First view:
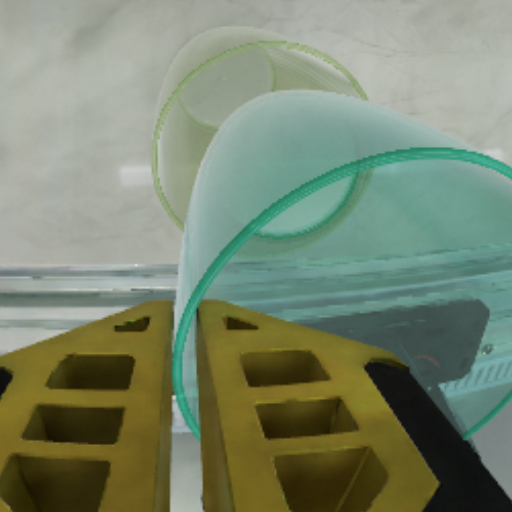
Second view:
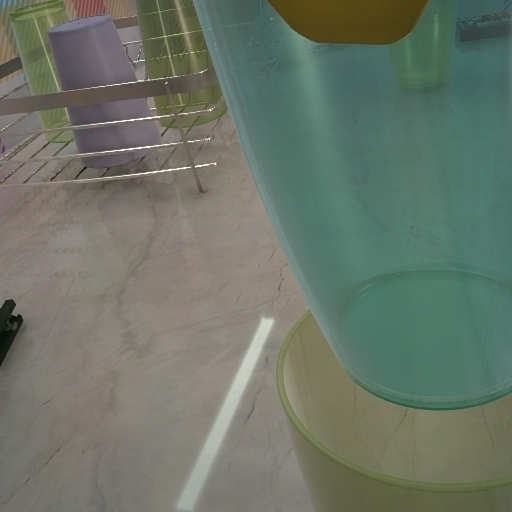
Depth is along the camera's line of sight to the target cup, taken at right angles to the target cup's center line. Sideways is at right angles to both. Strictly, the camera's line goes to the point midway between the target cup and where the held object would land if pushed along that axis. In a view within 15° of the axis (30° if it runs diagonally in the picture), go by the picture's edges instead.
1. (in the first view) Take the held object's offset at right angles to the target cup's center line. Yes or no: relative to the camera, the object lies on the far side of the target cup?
Yes
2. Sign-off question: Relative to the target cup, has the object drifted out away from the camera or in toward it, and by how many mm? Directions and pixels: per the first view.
Out away from the camera, 4 mm
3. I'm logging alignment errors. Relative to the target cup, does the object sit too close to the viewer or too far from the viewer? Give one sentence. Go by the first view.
It sits too far from the viewer.
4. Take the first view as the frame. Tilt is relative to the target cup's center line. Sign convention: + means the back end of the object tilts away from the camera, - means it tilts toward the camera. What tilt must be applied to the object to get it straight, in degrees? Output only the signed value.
+3
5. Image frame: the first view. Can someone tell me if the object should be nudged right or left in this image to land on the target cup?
It should be nudged left.
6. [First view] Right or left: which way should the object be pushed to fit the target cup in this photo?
It should be pushed to the left.
